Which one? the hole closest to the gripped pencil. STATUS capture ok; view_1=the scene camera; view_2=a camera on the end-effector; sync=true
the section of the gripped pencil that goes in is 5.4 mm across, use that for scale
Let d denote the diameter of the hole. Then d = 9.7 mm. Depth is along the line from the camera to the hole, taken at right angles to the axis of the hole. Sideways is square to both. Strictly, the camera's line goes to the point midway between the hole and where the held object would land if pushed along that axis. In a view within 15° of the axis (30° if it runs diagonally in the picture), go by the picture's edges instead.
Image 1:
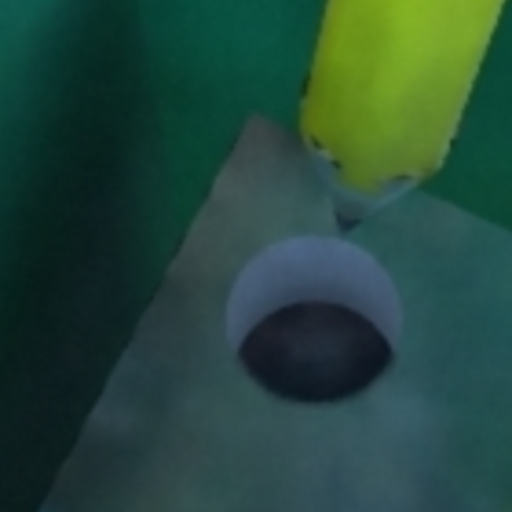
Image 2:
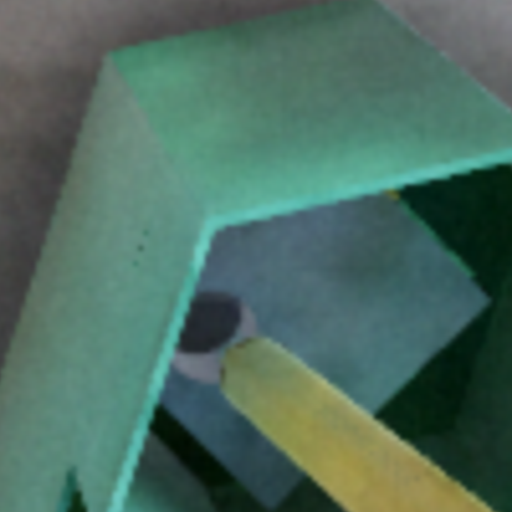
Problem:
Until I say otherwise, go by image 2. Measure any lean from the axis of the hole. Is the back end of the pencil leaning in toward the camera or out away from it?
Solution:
toward

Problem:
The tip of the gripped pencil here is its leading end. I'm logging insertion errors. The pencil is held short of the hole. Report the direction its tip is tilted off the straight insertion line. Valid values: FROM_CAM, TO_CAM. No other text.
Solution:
FROM_CAM

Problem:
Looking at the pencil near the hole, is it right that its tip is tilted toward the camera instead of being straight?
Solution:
No

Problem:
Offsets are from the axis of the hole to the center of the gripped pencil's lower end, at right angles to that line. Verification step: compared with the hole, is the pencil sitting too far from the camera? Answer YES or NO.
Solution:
NO

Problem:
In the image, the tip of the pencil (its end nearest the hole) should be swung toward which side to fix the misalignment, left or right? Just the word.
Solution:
right

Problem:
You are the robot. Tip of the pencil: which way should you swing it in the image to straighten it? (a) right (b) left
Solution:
a
